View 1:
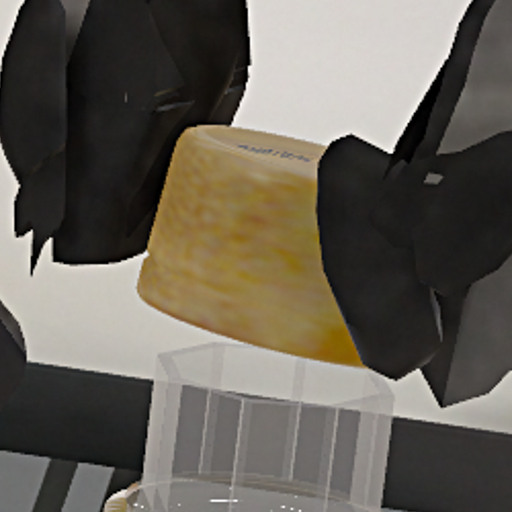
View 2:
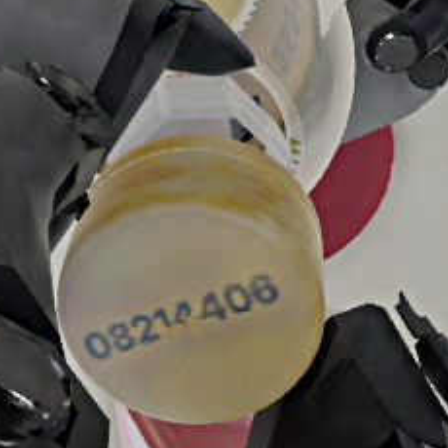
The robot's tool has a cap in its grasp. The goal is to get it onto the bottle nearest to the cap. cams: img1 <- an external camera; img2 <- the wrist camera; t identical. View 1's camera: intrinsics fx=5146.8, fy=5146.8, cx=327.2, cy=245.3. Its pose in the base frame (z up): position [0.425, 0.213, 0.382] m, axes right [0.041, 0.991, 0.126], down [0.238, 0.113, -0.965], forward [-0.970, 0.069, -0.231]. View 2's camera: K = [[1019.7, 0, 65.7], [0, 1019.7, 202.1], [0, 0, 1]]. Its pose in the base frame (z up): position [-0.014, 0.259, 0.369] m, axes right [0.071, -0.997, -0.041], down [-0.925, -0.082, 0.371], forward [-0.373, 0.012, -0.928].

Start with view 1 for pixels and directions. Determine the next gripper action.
Tilt the cap's tail end 7 deg left and 6 deg toward the camera, pivoting on its leading end. Shift the cap 0.0051 m toward the camera. Then push it straight on.
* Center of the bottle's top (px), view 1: (274, 373)
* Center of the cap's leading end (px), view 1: (278, 328)
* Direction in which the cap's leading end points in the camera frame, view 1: [-0.25, 0.96, 0.13]
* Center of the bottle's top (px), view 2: (201, 195)
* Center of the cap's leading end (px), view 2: (196, 244)
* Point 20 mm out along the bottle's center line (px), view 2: (216, 266)
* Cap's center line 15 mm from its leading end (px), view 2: (187, 310)
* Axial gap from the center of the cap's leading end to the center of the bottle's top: 0.0032 m
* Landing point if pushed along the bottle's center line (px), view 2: (194, 233)
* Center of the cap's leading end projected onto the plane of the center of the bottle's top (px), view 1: (274, 360)

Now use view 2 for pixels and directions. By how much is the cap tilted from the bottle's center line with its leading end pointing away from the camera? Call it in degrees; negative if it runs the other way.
-3

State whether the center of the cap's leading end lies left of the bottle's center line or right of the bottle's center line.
Left
